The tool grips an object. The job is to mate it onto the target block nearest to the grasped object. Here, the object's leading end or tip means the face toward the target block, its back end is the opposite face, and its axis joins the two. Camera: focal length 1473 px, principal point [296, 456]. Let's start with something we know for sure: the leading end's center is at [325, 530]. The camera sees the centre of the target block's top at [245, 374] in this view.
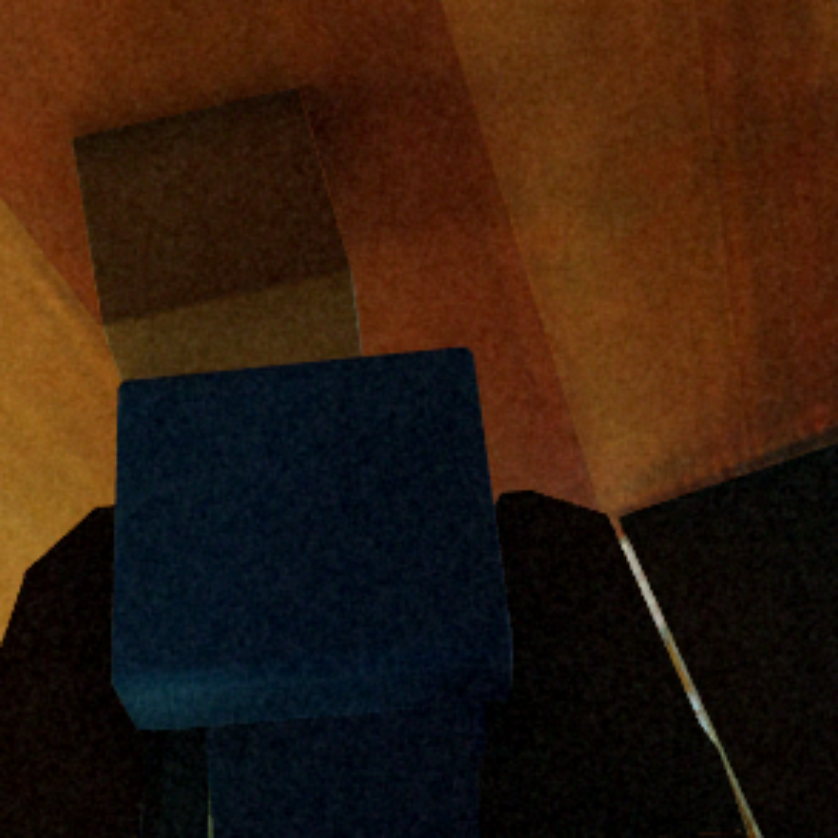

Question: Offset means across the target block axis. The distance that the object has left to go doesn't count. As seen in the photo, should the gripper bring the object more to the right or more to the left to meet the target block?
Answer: It should bring it more to the left.

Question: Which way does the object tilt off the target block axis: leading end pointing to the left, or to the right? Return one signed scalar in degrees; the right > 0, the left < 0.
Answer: +9

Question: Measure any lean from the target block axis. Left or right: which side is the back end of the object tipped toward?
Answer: Left

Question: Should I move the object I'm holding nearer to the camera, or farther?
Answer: I should move it farther.

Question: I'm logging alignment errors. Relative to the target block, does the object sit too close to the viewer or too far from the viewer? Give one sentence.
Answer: It sits too close to the viewer.

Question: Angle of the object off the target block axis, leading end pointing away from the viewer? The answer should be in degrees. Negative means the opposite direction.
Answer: -1

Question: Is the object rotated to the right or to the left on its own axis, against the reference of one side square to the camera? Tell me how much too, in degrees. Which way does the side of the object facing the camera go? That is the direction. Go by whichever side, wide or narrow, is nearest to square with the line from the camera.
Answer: Left, 3°

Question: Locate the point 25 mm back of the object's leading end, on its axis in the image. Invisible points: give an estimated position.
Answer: [340, 770]

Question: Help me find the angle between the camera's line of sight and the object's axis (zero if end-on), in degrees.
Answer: 61°

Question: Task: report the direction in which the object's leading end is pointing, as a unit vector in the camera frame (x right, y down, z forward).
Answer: [-0.05, -0.85, 0.53]

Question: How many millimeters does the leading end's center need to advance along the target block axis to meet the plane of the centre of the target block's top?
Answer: 31.3 mm

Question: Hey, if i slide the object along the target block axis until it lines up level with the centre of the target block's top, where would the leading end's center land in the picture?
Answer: [266, 292]

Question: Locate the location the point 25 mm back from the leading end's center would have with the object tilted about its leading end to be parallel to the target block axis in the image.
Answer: [382, 762]

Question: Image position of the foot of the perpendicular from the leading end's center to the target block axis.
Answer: [297, 602]

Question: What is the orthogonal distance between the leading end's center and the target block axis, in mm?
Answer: 14.7 mm
